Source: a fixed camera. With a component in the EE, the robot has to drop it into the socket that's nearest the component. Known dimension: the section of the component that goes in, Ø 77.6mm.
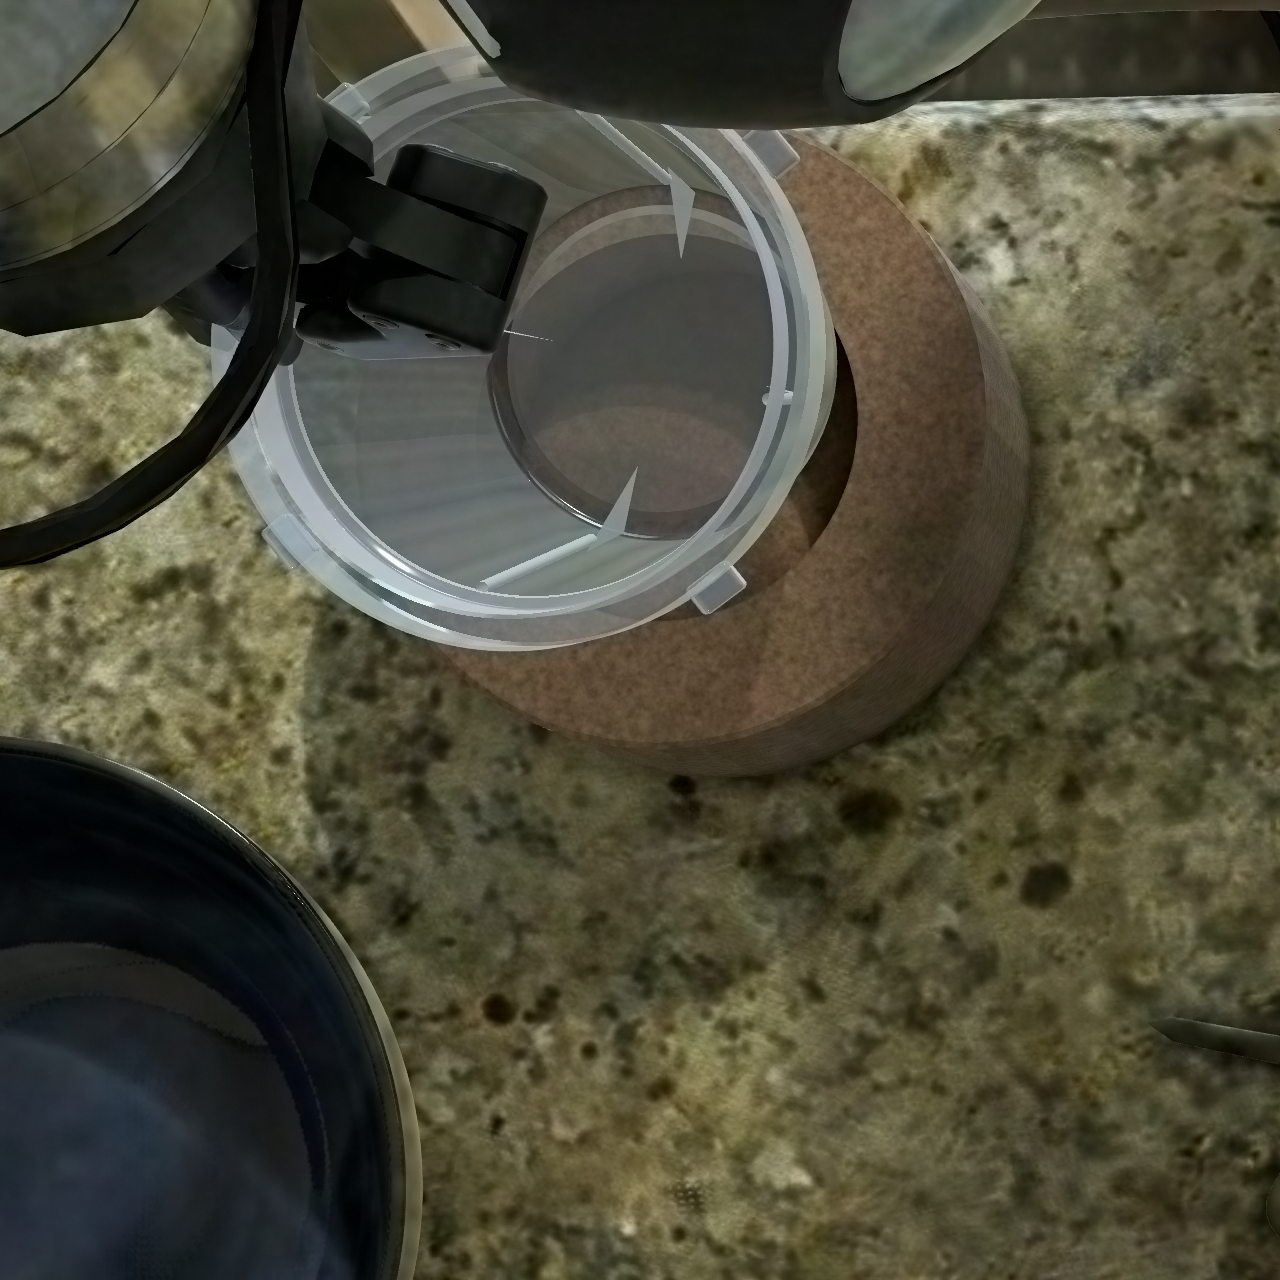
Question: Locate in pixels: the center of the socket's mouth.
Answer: (664, 426)
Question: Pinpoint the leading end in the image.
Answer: (662, 363)
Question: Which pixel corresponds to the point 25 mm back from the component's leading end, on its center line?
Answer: (641, 361)
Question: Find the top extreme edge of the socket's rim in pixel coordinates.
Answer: (664, 234)
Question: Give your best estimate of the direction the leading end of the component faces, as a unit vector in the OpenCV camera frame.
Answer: [0.17, -0.04, 0.98]
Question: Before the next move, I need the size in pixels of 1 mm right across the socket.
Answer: 4.7
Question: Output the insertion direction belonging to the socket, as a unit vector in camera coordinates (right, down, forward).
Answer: [0.24, 0.13, 0.96]
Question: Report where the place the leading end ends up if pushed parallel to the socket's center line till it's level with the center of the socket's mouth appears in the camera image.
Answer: (673, 373)
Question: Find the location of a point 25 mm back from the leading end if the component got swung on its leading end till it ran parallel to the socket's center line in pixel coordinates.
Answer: (633, 339)
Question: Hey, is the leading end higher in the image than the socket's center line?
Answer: Yes
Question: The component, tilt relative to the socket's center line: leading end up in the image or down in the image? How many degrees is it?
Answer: 10° up
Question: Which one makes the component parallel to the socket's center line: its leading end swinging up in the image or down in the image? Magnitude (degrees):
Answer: 10° down
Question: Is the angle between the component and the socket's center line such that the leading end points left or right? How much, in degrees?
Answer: 4° left
